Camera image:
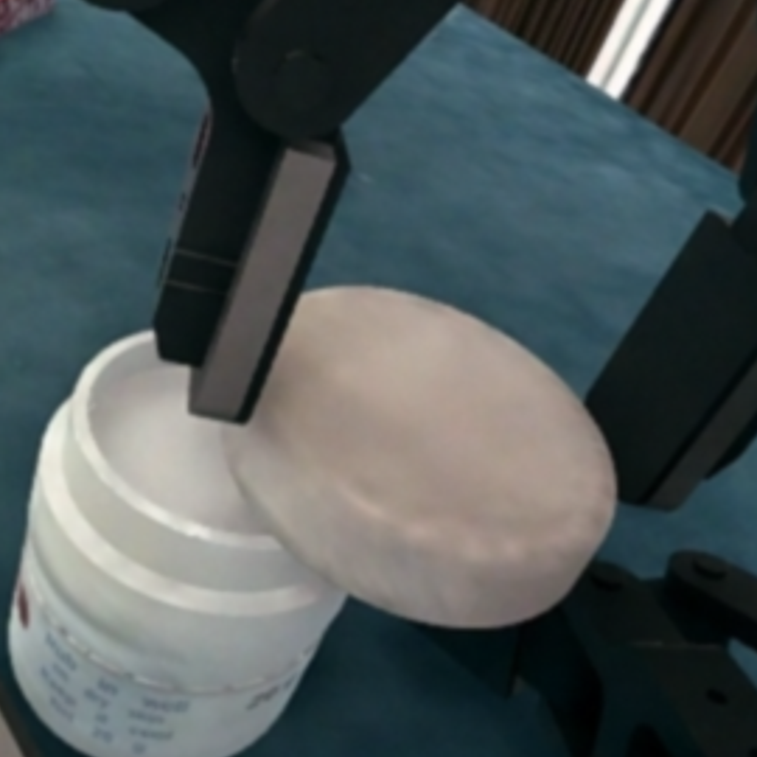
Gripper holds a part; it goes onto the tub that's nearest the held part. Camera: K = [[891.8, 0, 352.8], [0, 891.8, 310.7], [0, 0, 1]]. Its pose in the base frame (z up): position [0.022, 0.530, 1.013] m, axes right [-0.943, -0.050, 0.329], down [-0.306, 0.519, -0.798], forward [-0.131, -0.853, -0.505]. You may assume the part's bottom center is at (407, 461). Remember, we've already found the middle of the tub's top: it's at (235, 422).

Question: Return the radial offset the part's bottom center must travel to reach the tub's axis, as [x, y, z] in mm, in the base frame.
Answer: [25.0, 0.7, 0.0]

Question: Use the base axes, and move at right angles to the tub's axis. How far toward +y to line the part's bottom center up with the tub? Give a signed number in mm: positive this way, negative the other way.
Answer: 1
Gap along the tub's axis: 2 mm
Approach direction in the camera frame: [-0.33, 0.80, 0.50]
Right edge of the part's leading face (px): (584, 541)
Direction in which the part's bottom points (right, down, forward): [-0.34, 0.79, 0.51]
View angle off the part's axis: 52°
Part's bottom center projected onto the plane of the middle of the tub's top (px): (402, 469)

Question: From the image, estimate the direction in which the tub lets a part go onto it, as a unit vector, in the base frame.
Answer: [0.00, 0.00, -1.00]
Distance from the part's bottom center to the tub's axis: 25 mm
